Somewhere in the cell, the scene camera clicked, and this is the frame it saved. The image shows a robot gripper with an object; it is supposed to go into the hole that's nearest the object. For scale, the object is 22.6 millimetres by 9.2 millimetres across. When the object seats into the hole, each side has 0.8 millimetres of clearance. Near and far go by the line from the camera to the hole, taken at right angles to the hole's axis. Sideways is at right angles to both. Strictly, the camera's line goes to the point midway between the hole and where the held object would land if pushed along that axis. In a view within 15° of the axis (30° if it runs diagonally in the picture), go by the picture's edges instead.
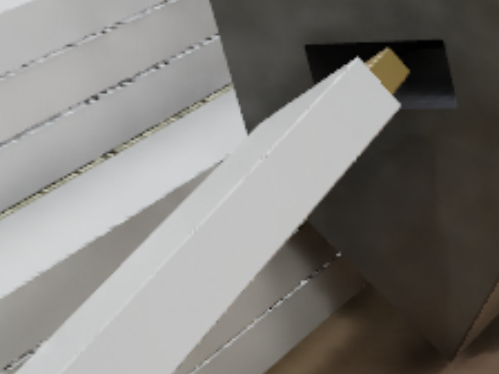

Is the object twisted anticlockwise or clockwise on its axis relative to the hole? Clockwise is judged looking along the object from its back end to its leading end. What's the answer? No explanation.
Anticlockwise
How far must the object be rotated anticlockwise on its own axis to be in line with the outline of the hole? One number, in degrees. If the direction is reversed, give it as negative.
-27
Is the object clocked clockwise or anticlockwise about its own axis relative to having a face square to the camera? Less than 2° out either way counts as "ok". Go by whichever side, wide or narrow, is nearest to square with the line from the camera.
Clockwise
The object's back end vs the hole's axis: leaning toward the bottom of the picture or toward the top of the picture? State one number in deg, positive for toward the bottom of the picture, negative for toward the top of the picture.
+10
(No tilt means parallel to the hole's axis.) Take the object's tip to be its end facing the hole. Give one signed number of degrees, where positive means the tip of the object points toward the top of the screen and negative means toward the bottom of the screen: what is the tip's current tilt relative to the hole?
10
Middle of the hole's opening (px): [380, 75]
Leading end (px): [350, 92]
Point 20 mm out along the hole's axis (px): [308, 122]
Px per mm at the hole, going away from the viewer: 5.3
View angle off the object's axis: 42°
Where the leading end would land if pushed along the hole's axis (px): [378, 74]
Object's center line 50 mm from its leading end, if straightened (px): [130, 233]
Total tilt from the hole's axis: 10°
